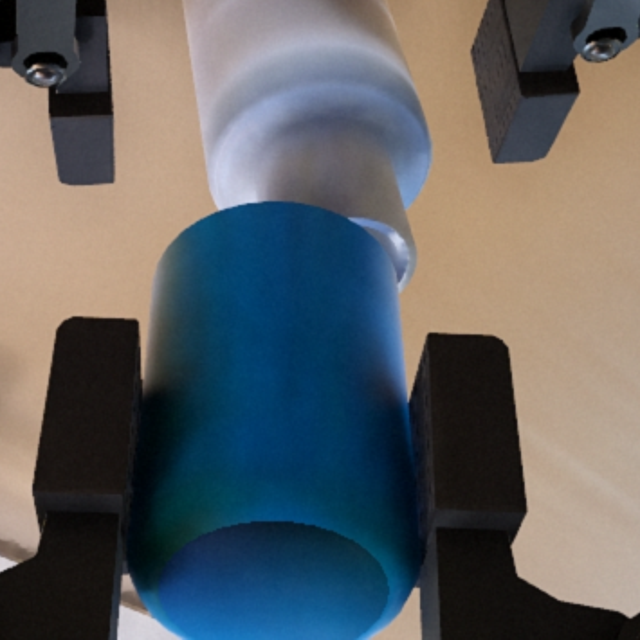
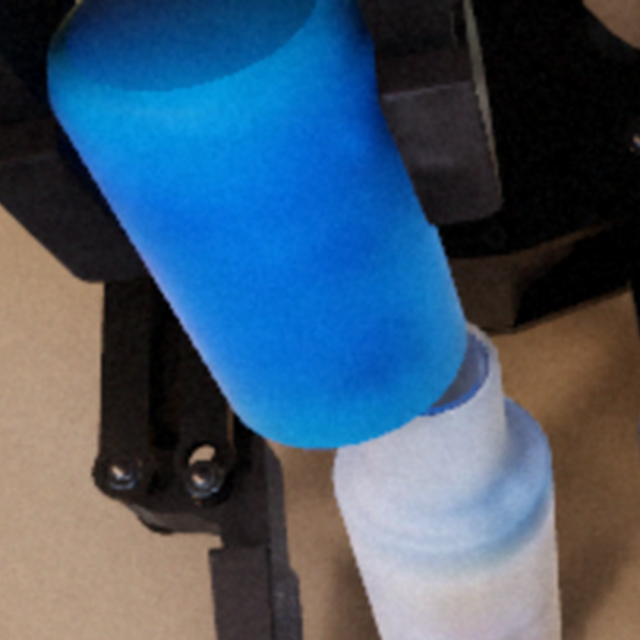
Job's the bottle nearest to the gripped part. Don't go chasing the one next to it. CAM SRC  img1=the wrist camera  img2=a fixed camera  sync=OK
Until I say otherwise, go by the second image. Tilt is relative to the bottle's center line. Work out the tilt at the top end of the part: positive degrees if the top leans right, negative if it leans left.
-7°
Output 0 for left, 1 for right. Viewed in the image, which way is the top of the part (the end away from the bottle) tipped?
0
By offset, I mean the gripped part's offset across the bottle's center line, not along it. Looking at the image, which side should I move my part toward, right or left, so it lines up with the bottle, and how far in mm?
Right, 7.9 mm
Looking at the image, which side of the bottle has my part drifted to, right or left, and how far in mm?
Left, 7.9 mm
